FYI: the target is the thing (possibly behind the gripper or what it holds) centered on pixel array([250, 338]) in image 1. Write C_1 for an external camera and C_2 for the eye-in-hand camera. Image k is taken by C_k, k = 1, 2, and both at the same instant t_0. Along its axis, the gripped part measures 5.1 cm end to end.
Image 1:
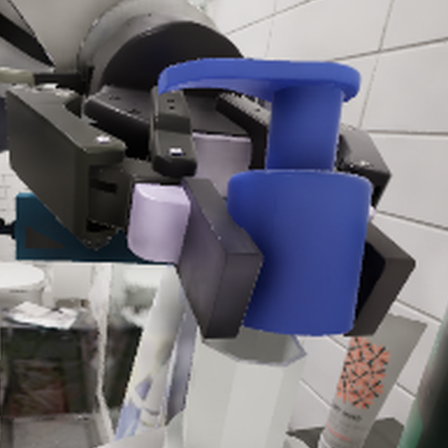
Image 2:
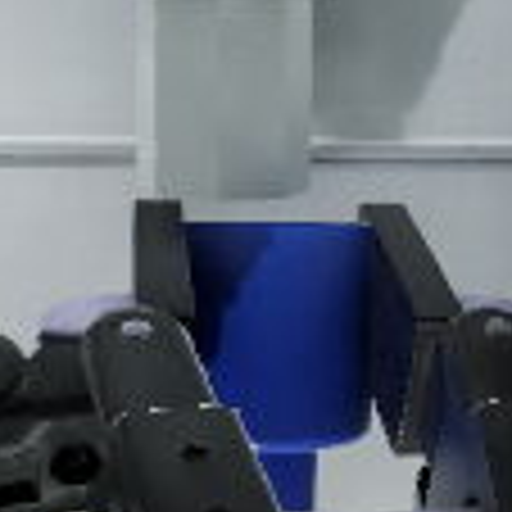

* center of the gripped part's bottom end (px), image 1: (281, 317)
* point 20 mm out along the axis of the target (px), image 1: (268, 253)
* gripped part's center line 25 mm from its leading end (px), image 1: (294, 206)
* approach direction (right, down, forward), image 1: [-0.12, 0.93, 0.35]
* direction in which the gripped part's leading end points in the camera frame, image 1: [-0.06, 0.98, 0.20]
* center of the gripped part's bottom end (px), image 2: (273, 223)
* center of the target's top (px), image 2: (223, 190)
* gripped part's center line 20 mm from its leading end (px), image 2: (271, 360)
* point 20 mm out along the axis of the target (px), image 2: (221, 323)
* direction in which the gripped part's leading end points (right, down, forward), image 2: [0.02, -0.99, 0.12]
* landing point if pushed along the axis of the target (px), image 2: (274, 191)
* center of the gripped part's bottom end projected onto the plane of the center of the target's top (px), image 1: (277, 335)

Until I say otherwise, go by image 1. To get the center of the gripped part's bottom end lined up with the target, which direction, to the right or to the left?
left

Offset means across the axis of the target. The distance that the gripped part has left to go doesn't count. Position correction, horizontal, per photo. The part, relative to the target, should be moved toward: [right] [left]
Left

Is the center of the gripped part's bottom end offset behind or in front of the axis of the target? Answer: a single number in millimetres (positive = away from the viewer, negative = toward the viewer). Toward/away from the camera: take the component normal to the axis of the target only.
4.9

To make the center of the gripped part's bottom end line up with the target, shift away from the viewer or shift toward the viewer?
toward

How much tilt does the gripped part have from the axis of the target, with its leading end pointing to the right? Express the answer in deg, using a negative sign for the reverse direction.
6

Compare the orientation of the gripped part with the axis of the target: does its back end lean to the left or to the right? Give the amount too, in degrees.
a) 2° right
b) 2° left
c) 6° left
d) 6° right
c

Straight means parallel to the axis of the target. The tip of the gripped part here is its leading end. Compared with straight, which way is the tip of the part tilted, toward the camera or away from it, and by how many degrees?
Toward the camera, 8°

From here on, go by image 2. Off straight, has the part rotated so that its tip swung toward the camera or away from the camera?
Away from the camera

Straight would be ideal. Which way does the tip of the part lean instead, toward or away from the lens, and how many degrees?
Away from the lens, 10°
